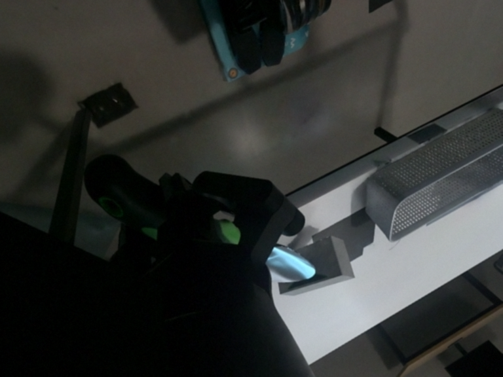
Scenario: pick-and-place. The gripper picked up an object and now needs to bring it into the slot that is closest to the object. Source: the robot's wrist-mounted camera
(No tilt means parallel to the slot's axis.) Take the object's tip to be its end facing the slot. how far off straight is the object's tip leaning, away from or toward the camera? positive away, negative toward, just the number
+10°
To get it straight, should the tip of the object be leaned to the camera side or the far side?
Lean it 10° to the camera side.
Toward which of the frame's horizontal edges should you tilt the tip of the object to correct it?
Toward the top edge
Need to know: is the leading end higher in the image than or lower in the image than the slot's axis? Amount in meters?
0.0004 m higher
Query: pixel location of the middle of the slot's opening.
(305, 279)
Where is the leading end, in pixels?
(303, 279)
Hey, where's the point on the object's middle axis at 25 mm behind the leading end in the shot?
(295, 274)
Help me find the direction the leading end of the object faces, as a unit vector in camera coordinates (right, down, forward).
[0.54, 0.46, 0.71]
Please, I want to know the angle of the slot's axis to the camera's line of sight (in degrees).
34
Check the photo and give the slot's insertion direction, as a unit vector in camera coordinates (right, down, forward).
[0.70, 0.30, 0.65]
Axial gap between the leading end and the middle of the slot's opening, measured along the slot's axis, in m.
0.0081 m
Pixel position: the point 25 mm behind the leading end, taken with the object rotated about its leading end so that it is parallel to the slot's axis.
(292, 277)
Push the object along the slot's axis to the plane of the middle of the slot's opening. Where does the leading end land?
(307, 279)
